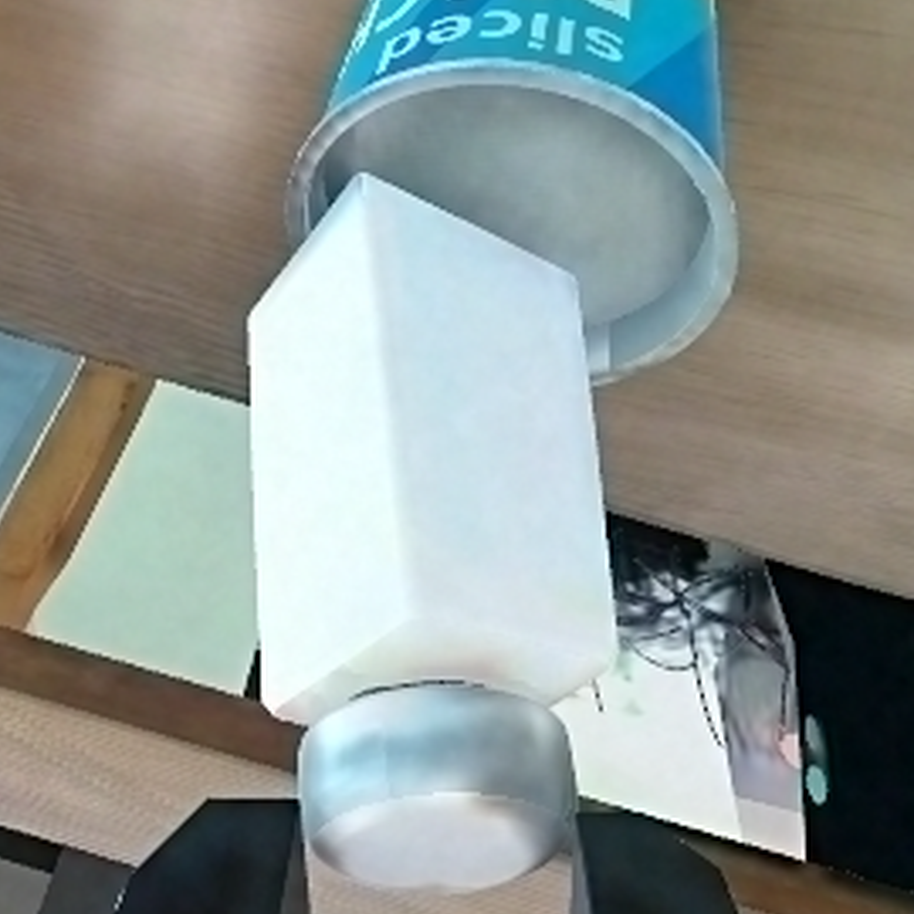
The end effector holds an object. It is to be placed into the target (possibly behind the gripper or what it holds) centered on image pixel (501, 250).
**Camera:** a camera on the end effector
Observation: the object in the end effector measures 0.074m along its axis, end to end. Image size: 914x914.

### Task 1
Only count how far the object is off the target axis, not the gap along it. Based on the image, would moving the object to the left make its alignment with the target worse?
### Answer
Yes
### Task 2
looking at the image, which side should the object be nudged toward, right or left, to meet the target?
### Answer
right
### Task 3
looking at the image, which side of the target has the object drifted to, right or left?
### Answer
left
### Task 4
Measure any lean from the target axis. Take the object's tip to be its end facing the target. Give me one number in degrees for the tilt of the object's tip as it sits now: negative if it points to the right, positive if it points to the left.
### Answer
+14°
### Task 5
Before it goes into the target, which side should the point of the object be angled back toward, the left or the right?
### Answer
It should be angled back toward the right.
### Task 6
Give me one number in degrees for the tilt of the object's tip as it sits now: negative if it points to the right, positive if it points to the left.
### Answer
+14°
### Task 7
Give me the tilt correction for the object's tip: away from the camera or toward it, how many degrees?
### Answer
Toward the camera, 4°
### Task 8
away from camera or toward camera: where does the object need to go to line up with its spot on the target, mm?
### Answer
toward camera, 3 mm
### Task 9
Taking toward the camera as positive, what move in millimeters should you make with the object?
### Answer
3 mm
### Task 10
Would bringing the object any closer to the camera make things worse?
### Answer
No
